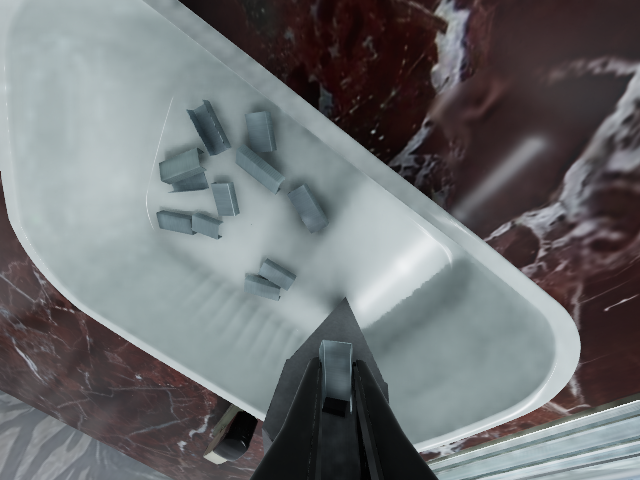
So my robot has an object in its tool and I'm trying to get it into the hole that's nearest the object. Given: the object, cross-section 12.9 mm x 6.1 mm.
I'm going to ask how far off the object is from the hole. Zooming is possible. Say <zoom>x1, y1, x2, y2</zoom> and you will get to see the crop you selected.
<zoom>290, 310, 420, 440</zoom>
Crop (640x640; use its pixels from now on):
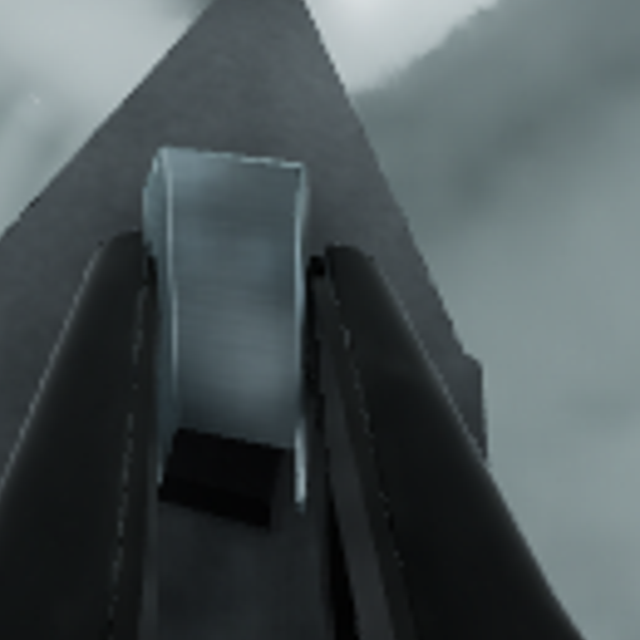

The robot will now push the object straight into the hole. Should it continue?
No. Swing the object's rear end 10.1° right and 12.5° towards the camera, pivoting on its leading end. Turn it 3.0° counterclockwise, as seen from its rear end. Move the object 3.0 mm left and 2.0 mm away from the camera. Then push it straight in.

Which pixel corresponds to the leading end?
[234, 465]

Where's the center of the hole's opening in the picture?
[201, 456]

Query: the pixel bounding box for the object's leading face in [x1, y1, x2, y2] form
[156, 421, 311, 513]

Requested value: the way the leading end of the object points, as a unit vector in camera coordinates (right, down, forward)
[0.04, 0.98, 0.21]

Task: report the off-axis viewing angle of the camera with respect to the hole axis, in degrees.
27.2

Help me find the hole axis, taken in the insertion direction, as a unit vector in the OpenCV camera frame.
[-0.07, 0.89, 0.45]

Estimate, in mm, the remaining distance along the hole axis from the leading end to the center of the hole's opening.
4.3 mm

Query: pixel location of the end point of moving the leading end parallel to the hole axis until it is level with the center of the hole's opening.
[229, 491]

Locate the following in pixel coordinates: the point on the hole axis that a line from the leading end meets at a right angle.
[206, 430]

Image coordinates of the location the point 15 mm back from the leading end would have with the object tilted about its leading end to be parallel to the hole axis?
[254, 366]
